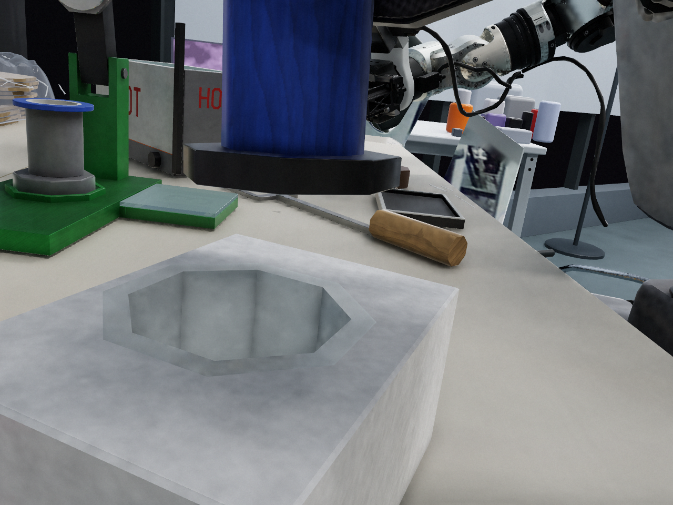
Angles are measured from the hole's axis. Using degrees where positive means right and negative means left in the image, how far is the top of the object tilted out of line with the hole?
-3°
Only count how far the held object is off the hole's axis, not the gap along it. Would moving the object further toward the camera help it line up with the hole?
Yes
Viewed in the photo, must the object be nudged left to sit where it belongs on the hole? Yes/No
Yes
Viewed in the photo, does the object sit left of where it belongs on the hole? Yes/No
No
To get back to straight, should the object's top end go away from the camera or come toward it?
Toward
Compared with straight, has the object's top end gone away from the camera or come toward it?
Away
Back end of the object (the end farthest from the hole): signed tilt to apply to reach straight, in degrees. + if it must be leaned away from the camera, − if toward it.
-5°
